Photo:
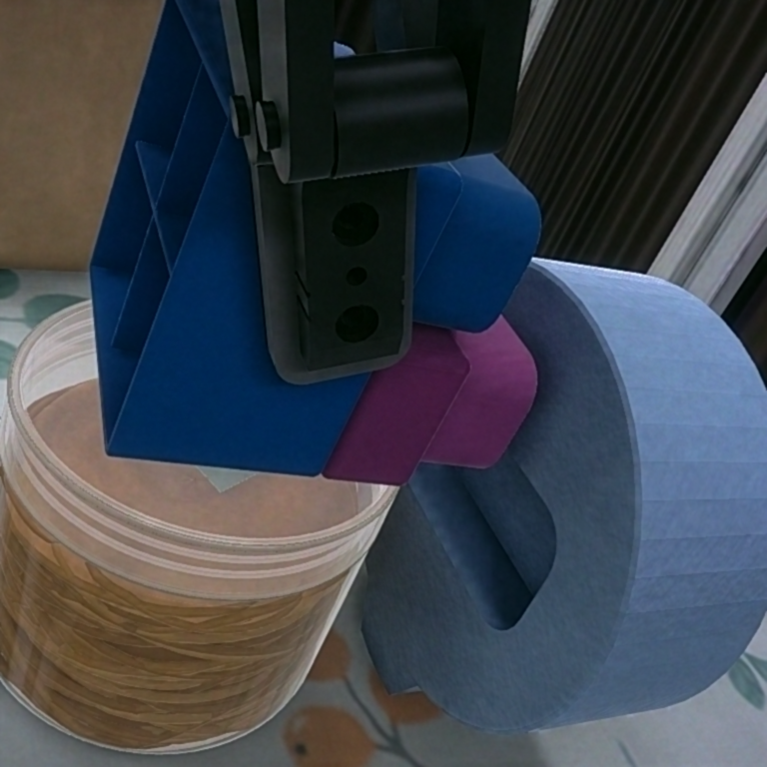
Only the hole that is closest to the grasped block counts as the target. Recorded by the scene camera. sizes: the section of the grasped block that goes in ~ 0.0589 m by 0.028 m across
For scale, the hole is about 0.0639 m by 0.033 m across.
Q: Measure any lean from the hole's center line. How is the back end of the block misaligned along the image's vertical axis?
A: Tilted up

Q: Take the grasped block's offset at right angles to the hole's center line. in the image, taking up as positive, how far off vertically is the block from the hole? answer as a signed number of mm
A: +30.8 mm

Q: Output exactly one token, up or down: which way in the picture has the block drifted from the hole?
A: up

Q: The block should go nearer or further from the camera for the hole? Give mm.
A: Further, 3.3 mm.

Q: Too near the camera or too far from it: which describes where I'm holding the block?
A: Too near the camera.
